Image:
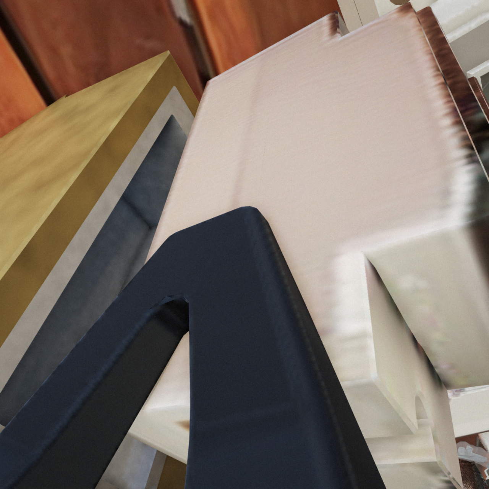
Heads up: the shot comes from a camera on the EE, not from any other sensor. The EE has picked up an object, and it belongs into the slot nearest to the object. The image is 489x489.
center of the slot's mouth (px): (158, 277)
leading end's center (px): (226, 253)
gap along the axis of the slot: 19 mm
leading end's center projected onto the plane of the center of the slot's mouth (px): (151, 265)

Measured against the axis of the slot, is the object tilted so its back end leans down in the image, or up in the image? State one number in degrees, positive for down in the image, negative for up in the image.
-7.9

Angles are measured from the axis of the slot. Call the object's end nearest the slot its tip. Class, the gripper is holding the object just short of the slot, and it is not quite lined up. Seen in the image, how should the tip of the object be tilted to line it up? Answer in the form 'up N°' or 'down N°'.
up 7.9°

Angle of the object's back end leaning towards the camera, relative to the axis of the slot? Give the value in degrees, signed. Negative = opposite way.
0.9

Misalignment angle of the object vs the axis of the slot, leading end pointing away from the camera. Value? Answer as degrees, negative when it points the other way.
0.9

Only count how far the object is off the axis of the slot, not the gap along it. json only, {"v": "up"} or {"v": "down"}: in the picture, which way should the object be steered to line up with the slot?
{"v": "down"}

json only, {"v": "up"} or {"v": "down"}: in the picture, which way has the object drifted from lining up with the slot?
{"v": "up"}

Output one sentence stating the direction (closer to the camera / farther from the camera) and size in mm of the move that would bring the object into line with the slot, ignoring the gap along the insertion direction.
Move it 2 mm farther from the camera.

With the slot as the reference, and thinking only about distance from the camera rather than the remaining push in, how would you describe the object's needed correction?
Further from the camera

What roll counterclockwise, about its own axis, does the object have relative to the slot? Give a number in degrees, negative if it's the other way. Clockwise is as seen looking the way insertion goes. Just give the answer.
3.3

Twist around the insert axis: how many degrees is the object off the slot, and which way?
3.3°, counterclockwise
